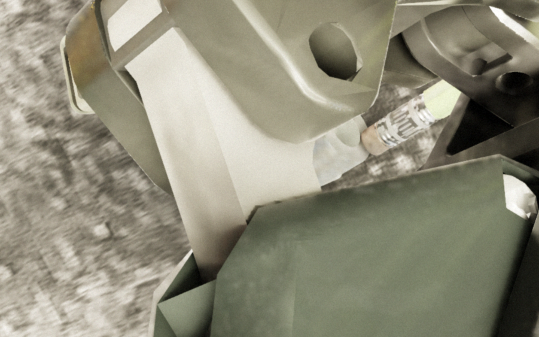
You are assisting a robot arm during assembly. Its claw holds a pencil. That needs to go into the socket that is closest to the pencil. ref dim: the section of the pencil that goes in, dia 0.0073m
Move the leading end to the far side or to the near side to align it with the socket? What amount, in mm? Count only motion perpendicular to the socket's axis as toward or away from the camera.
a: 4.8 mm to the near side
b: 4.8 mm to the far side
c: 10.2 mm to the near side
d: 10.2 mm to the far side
a
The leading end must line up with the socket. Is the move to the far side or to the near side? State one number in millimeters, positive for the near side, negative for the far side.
4.8
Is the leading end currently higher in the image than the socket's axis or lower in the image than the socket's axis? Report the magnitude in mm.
6.0 mm lower
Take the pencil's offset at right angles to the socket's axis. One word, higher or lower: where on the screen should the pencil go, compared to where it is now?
higher
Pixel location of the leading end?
(370, 143)
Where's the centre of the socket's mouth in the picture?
(345, 128)
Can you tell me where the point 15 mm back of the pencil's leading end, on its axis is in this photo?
(418, 114)
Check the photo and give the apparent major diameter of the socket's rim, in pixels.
42
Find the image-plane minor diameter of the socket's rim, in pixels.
23
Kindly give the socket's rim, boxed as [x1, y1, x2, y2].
[330, 109, 360, 147]
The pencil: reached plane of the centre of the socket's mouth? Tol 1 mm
Yes
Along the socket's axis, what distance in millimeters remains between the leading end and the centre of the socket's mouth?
0.5 mm
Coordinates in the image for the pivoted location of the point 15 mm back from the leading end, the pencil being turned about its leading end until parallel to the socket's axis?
(418, 114)
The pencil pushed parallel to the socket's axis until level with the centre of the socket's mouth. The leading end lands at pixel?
(368, 144)
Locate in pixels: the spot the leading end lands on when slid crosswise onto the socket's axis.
(346, 127)
